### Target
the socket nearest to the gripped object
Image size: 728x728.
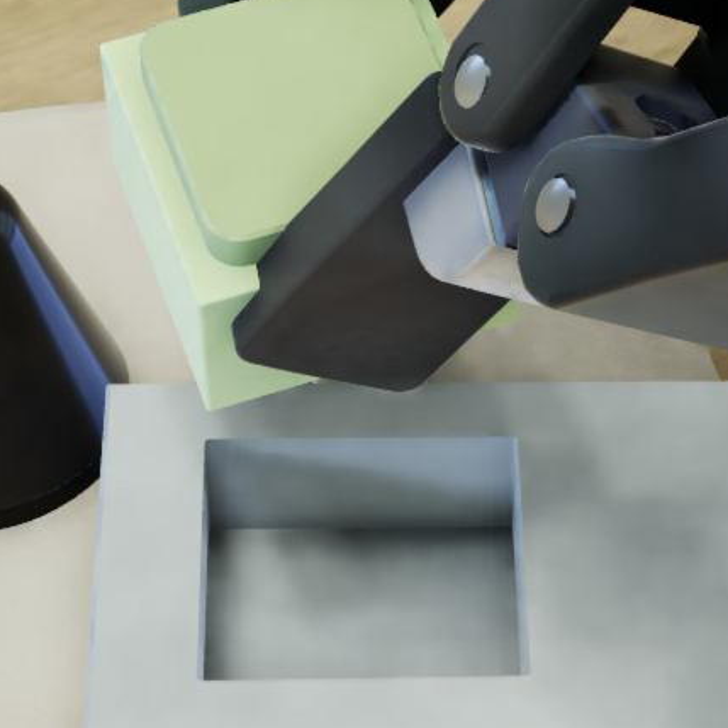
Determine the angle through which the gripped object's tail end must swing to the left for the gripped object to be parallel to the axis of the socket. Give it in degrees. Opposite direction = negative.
-1

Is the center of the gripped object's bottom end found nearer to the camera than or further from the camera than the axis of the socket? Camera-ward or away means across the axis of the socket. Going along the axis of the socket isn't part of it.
further

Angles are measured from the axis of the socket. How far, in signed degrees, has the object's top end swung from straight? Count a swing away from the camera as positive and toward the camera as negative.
-13°

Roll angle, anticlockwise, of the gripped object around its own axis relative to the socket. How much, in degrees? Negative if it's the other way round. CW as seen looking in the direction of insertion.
18

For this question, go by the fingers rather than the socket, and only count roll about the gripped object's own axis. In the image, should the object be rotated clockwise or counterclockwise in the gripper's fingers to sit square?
clockwise

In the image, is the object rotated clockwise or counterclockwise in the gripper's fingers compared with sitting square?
counterclockwise

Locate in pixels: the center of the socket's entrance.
x=363, y=554

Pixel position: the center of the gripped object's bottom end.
x=312, y=238

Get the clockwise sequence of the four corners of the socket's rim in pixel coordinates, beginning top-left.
x=204, y=438, x=517, y=436, x=530, y=675, x=195, y=680

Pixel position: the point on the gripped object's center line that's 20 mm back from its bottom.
x=308, y=122

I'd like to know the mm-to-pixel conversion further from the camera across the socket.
7.2

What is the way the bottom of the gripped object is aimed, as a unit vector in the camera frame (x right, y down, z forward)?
[-0.08, 0.55, 0.83]

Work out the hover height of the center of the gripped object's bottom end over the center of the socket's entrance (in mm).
32.2 mm

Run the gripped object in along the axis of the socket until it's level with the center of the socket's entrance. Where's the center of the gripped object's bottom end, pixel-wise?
x=314, y=459

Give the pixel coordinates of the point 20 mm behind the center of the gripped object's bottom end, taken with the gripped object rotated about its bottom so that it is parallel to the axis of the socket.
x=311, y=86

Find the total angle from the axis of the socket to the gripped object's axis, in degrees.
13 degrees
